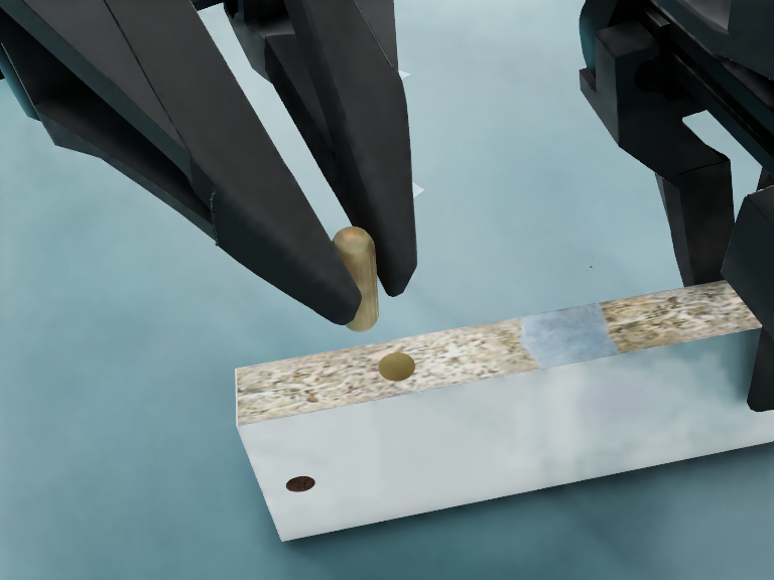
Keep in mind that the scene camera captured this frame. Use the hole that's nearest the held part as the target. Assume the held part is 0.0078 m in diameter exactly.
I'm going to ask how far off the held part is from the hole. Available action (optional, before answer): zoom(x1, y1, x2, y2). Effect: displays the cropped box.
zoom(210, 130, 510, 430)
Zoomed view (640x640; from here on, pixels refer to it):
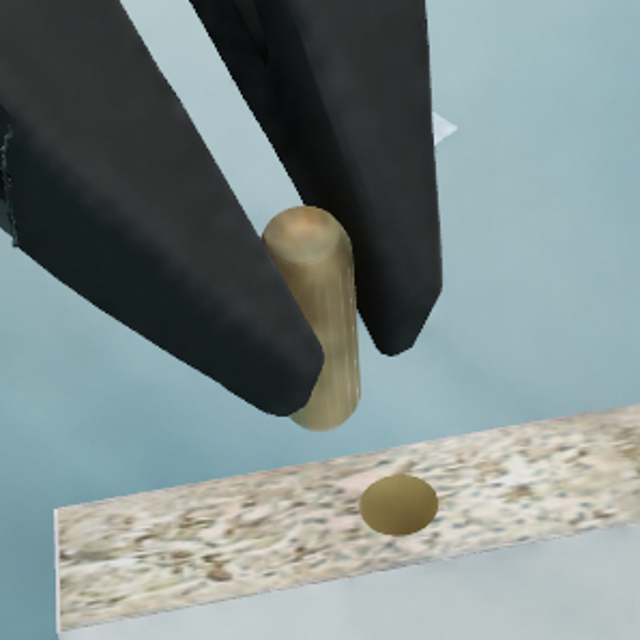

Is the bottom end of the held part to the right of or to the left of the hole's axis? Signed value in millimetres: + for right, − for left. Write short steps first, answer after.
Bottom at [321, 405], hole at [398, 505]
Gap along the axis ≈ 16.1 mm
Pushed straight in, it lands at [333, 513]
Its miss has a component of 65.8 px left
Scale that way ≈ 9.85 px/mm
Offset = 65.8 / 9.85 = 6.7 mm
Answer: -6.7

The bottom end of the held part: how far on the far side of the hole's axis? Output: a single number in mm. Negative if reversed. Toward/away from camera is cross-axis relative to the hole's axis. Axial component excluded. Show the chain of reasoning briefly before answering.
Bottom at [321, 405], hole at [398, 505]
Gap along the axis ≈ 16.1 mm
Pushed straight in, it lands at [333, 513]
Its miss has a component of 2.6 px to the near side
Scale that way ≈ 7.73 px/mm
Offset = 2.6 / 7.73 = 0.3 mm
Answer: -0.3

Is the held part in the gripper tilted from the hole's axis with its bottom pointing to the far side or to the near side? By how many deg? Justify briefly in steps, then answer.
If it were straight, the held part would be seen about 43° from end-on
It's seen about 33° from end-on
Its top leans 43 - 33 = 10° to the near side, so its bottom points to the far side
Answer: 10 degrees to the far side

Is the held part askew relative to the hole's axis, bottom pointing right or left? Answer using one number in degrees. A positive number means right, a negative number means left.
-1

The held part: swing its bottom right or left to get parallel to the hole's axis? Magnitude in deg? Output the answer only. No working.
1 degree right

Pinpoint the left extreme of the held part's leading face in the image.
[282, 408]

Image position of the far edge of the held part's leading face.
[318, 374]

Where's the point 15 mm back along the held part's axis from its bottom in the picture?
[310, 308]

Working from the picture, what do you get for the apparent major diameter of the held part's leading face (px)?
77

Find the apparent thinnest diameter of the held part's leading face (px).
64

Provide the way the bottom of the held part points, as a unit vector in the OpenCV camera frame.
[0.03, 0.59, 0.81]

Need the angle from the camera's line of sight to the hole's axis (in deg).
39

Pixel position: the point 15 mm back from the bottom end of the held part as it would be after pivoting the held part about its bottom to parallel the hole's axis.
[307, 286]

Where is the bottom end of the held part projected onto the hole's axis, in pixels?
[392, 396]
